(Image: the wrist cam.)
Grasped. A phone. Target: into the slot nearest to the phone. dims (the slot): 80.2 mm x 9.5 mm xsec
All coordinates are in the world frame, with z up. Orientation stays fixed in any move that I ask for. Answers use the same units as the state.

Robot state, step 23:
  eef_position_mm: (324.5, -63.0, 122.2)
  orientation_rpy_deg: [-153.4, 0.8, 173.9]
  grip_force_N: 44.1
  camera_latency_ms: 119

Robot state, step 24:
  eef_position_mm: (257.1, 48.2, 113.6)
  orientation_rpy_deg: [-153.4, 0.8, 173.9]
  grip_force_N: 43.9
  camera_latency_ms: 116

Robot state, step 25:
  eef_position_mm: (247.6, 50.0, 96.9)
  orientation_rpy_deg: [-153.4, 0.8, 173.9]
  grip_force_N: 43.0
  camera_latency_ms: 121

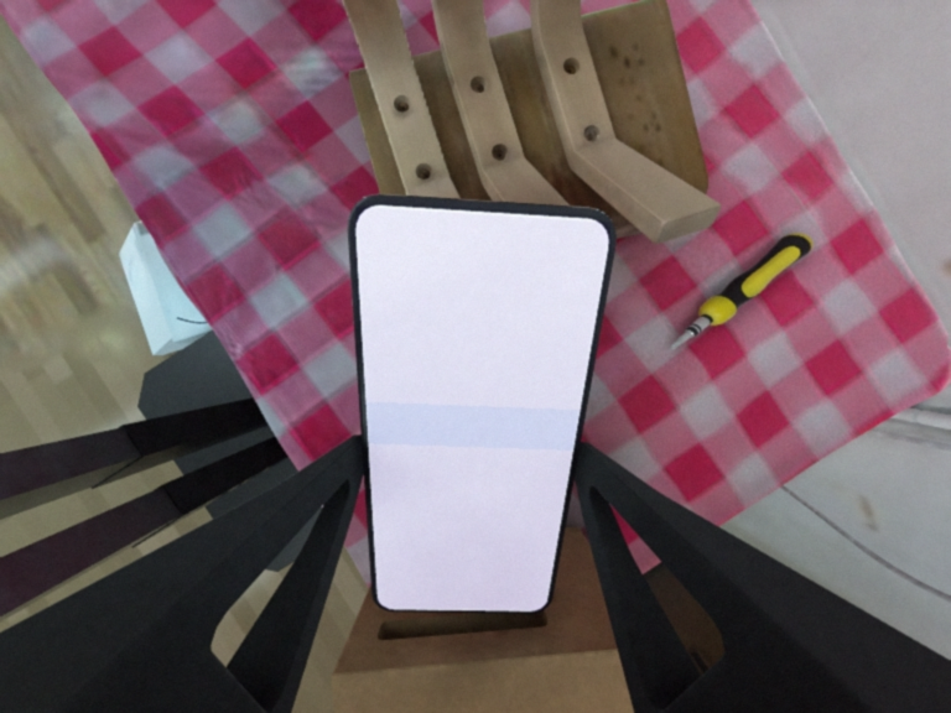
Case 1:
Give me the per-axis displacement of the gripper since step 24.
(-9.5, 1.8, -16.7)
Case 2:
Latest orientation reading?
[-153.4, 0.8, 173.9]
